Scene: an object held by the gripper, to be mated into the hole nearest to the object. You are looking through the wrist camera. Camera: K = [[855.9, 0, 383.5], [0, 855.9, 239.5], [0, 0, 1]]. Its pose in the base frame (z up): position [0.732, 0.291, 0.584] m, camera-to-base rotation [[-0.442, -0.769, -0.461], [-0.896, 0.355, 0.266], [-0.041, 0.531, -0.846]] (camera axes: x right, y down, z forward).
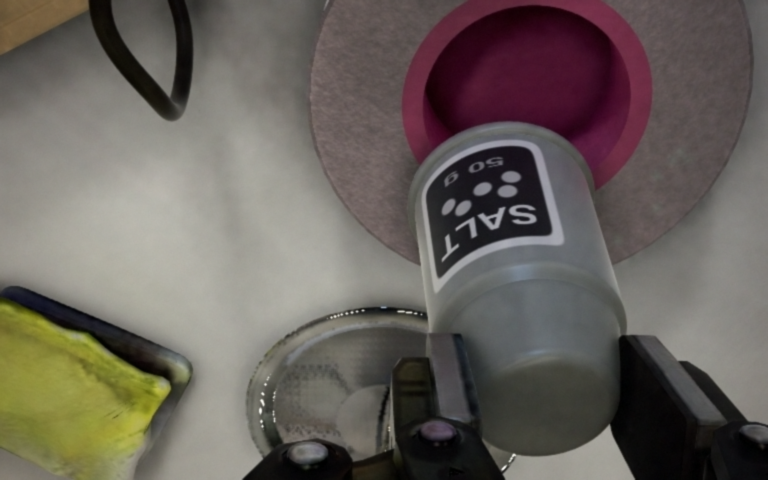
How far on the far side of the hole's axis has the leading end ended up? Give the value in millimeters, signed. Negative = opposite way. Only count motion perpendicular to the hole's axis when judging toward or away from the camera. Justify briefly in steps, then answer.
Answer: Leading end at (499, 199), hole at (525, 107)
Gap along the axis ≈ 3.5 mm
Pushed straight in, it lands at (498, 193)
Its miss has a component of 78.5 px to the far side
Scale that way ≈ 3.62 px/mm
Offset = 78.5 / 3.62 = 21.7 mm
Answer: +21.7
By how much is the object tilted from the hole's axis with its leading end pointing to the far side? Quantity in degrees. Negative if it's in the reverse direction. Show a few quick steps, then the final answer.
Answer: If it were straight, the object would be seen about 30° from end-on
It's seen about 34° from end-on
Its rear end leans 34 - 30 = 4° to the far side, so its leading end points to the near side
Answer: -4
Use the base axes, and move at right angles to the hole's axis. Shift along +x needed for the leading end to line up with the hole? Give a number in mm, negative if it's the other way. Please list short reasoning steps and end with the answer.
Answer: Move right ≈ 10.4 mm, along [-0.21, -0.98, 0.00]
Move to the far side ≈ -21.7 mm, along [-0.98, 0.21, 0.00]
x: 10.4 × -0.21 + -21.7 × -0.98 = 19.1 mm
Answer: +19.1
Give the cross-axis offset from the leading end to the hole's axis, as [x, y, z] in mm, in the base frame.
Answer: [19.0, -14.7, 0.0]
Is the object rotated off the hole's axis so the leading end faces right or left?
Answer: Left
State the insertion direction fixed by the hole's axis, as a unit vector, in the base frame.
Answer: [0.00, 0.00, -1.00]
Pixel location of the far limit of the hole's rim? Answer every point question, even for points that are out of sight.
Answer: (541, 195)
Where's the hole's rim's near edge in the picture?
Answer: (508, 8)
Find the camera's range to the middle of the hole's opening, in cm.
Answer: 21.0 cm
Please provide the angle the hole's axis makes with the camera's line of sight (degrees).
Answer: 24
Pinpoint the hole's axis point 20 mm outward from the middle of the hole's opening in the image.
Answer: (534, 143)
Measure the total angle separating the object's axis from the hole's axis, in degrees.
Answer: 5
